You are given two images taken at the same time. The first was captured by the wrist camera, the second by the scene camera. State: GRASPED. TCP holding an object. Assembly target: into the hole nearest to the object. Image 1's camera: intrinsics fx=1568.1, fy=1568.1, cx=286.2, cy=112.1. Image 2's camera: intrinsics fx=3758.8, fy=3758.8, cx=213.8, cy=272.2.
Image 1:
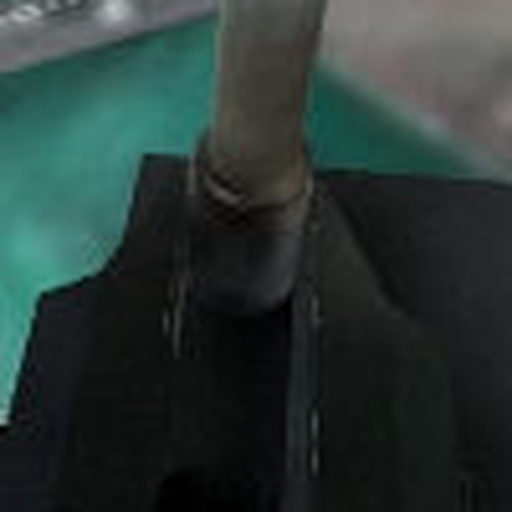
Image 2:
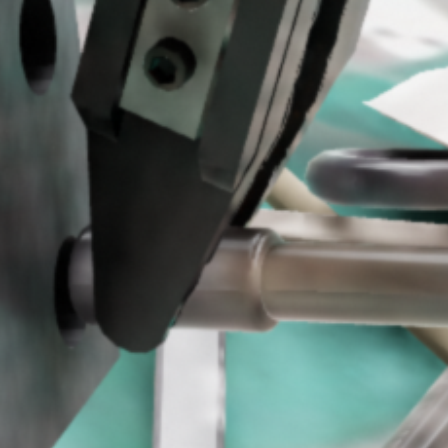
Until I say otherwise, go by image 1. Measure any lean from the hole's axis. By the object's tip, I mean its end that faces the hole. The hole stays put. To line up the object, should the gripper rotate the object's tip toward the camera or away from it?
Rotate the tip 2° toward the camera.
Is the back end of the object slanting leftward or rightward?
It slants rightward.
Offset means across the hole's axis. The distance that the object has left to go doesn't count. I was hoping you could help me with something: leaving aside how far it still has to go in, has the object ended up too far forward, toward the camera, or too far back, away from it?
forward
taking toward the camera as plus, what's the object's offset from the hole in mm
+2 mm
